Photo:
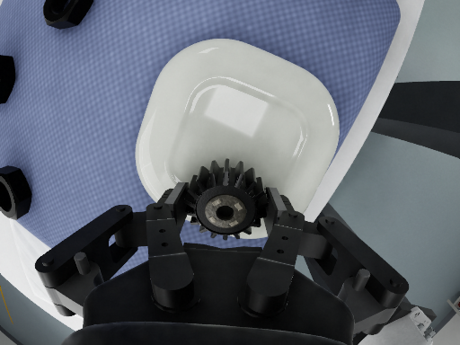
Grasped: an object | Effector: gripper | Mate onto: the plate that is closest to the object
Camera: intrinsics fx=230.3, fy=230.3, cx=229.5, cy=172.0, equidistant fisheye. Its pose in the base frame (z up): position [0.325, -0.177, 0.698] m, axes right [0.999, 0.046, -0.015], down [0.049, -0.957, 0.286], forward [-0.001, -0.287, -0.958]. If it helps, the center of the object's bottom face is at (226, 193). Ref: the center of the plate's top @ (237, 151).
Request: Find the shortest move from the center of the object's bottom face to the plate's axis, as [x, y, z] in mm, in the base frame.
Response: [6.1, 28.5, 0.0]

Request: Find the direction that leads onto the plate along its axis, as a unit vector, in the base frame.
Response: [0.00, 0.00, -1.00]

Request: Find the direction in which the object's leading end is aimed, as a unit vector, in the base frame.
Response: [0.00, 0.17, -0.98]

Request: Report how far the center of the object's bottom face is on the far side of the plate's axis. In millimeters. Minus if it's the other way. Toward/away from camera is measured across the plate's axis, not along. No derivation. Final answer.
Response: 28

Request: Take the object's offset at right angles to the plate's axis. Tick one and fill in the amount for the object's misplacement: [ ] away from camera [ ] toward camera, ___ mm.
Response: Away from camera, 28 mm

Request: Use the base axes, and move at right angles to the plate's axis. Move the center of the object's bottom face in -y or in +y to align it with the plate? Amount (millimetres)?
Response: 29 mm +y

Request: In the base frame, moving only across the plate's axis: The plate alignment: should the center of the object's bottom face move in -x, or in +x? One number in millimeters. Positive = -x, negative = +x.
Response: -6

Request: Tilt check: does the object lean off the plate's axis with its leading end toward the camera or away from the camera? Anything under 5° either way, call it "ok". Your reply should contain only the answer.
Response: toward

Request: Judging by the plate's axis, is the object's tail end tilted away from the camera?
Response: yes

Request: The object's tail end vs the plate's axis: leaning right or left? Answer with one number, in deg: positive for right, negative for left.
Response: -0.4

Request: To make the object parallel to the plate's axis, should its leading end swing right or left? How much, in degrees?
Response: 0.4° left
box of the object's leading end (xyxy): [189, 158, 264, 222]
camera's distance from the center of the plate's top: 15.4 cm
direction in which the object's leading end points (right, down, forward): [0.02, -0.45, 0.89]

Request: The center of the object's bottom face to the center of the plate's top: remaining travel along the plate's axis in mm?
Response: Hard to tell from nearly end-on: about 0 to 11 mm. A side view would help.
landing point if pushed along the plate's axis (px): (227, 190)
